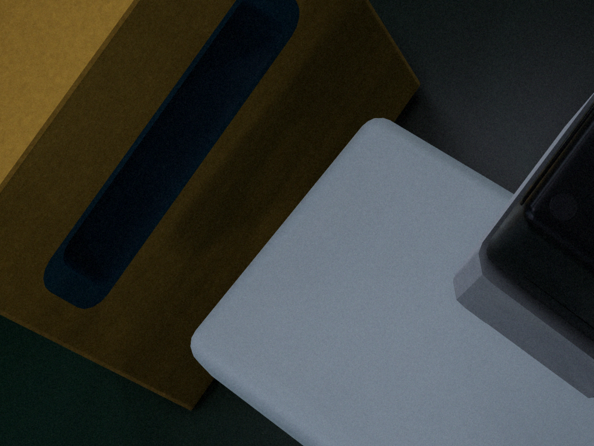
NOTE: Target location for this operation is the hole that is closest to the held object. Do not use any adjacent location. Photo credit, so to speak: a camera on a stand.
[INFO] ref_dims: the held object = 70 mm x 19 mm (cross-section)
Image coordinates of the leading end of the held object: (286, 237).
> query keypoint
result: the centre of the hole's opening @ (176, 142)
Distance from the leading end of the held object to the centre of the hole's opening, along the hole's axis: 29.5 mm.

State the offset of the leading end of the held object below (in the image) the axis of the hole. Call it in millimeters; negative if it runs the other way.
4.4
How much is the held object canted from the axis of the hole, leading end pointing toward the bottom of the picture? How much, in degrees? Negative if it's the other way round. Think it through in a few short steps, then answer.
Leading end at (286, 237)
50 mm back along its center line: (460, 354)
If it were straight, that would be at (462, 353)
The difference has a component of 2.5 px toward the bottom of the picture
At about 4.71 px/mm, that's 2.5 / 4.71 = 0.5 mm
Its rear end leans asin(0.5 / 50) = 1° that way, so its leading end points toward the top of the picture
Final answer: -1
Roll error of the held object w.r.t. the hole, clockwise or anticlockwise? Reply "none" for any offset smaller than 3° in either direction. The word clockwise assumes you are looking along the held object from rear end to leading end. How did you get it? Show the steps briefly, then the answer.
Across its leading end, its midline runs from (193, 352) to (376, 127)
Matched to the hole, that would run from (200, 357) to (371, 119)
So it's rolled about 7° clockwise
Final answer: clockwise
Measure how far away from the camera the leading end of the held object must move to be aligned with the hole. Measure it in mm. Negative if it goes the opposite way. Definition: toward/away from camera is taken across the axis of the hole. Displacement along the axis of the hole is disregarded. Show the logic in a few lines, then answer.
Leading end at (286, 237), hole at (176, 142)
Gap along the axis ≈ 29.5 mm
Pushed straight in, it lands at (194, 176)
Its miss has a component of 33.2 px further from the camera
Scale that way ≈ 2.27 px/mm
Offset = 33.2 / 2.27 = 14.6 mm
Final answer: -14.6
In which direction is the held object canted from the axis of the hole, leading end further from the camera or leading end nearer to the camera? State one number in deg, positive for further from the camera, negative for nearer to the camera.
1
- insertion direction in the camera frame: [-0.75, -0.49, 0.45]
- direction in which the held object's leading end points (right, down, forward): [-0.74, -0.49, 0.46]
